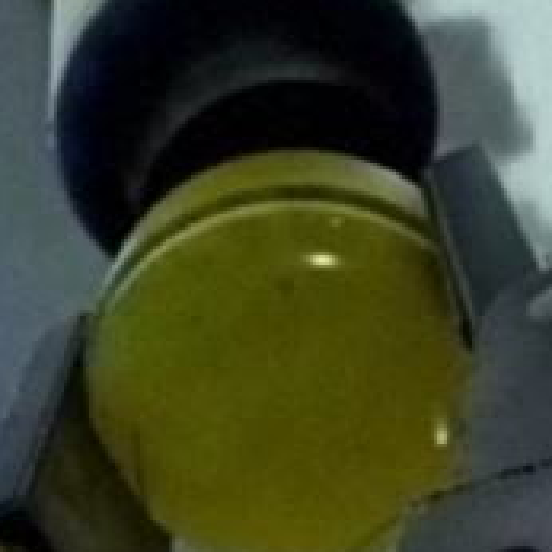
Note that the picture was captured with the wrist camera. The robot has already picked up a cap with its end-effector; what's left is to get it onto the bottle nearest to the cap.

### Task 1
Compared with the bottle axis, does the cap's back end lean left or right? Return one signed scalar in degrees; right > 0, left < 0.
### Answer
-9

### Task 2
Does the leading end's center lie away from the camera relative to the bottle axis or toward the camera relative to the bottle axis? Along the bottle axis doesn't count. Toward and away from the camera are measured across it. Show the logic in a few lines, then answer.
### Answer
Leading end at (297, 335), bottle at (286, 222)
Gap along the axis ≈ 8.2 mm
Pushed straight on, it lands at (283, 296)
Its miss has a component of 68.5 px away from the camera
Scale that way ≈ 8.16 px/mm
Offset = 68.5 / 8.16 = 8.4 mm
=> Away

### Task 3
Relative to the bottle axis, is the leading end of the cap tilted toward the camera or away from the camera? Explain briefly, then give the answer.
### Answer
Leading end at (297, 335)
10 mm back along its center line: (297, 384)
If it were straight, that would be at (316, 389)
The difference has a component of 9.9 px toward the camera
At about 8.53 px/mm, that's 9.9 / 8.53 = 1.2 mm
Its back end leans asin(1.2 / 10) = 7° that way, so its leading end points away from the camera
=> Away

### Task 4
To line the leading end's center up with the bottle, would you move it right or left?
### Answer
Right

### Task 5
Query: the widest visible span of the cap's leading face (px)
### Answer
386 px

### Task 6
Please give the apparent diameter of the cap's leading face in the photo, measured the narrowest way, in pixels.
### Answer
342 px

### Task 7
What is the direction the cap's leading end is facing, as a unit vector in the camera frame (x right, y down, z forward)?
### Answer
[-0.02, -0.41, 0.91]
